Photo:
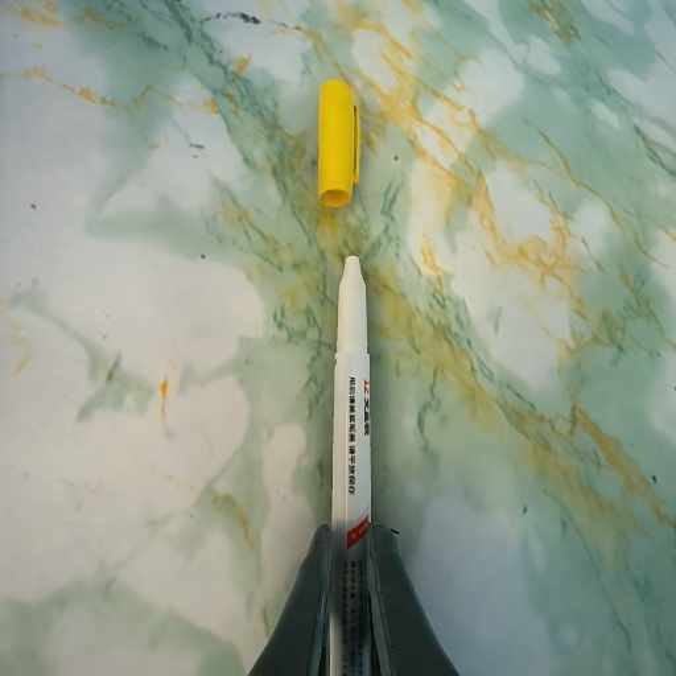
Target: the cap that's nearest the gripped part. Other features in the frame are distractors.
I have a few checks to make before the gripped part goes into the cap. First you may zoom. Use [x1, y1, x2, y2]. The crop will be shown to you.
[200, 140, 440, 380]
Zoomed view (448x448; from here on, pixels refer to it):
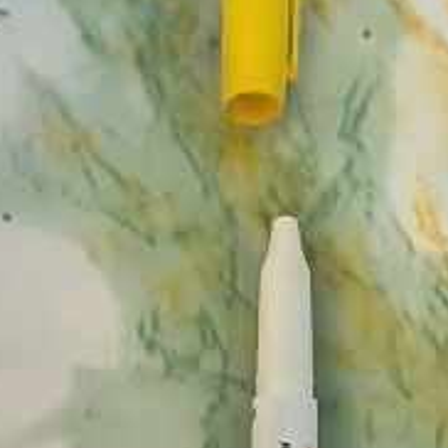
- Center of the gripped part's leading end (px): (285, 208)
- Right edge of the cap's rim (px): (280, 109)
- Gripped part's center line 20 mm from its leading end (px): (285, 322)
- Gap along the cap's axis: 19.7 mm
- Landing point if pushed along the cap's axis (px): (285, 103)
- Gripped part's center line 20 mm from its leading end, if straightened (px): (285, 322)
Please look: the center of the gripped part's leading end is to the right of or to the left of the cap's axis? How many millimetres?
5.6 mm right
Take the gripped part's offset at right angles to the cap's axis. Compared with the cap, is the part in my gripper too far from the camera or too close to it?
It's too close to the camera.
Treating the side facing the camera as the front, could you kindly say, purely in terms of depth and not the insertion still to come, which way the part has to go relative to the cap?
Toward the back
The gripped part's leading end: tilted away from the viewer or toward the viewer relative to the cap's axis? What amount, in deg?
0 degrees
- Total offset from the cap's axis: 5.9 mm
